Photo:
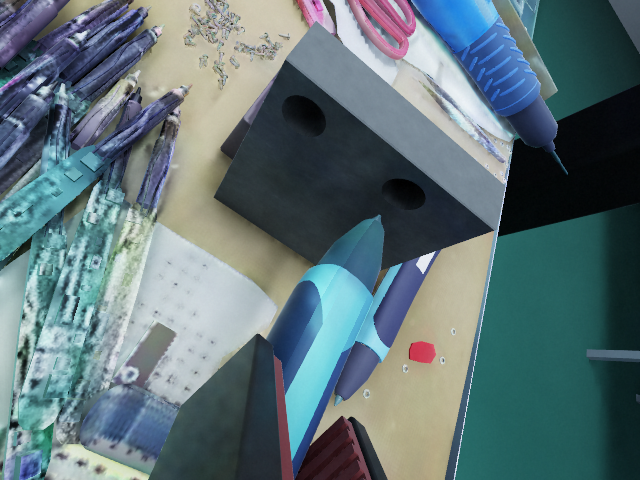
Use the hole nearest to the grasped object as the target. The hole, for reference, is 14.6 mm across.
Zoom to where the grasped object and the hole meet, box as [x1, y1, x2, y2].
[260, 110, 480, 330]
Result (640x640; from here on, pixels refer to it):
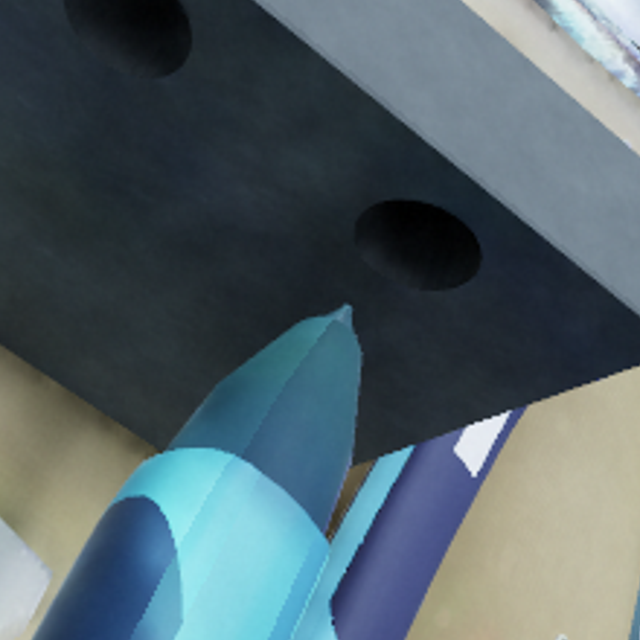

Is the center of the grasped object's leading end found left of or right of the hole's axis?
Left

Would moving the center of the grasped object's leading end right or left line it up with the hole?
Right

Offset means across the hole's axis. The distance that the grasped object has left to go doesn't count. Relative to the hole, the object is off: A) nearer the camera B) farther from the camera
B

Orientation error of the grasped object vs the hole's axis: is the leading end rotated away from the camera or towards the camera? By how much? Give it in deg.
Away, 7.7°

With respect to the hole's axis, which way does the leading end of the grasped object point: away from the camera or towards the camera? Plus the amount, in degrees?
Away, 7.7°

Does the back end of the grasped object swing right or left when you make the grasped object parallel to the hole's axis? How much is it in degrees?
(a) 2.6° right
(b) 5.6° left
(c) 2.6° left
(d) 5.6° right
d

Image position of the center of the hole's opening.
x=416, y=247

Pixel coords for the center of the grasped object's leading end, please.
x=347, y=308

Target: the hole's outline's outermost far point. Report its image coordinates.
x=399, y=284

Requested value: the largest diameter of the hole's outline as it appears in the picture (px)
132 px

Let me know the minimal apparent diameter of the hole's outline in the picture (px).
85 px

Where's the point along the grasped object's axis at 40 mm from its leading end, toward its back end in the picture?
x=185, y=581

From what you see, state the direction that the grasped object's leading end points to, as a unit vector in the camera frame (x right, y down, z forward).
[0.47, -0.67, 0.57]

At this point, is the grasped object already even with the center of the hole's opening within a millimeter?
No

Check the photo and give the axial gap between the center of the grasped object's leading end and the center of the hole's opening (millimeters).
7.3 mm

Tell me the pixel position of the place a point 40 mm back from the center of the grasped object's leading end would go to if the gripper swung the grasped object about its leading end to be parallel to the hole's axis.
x=216, y=621

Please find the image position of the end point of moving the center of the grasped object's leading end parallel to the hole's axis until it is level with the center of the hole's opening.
x=367, y=262

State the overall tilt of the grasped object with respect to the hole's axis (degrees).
9.6°
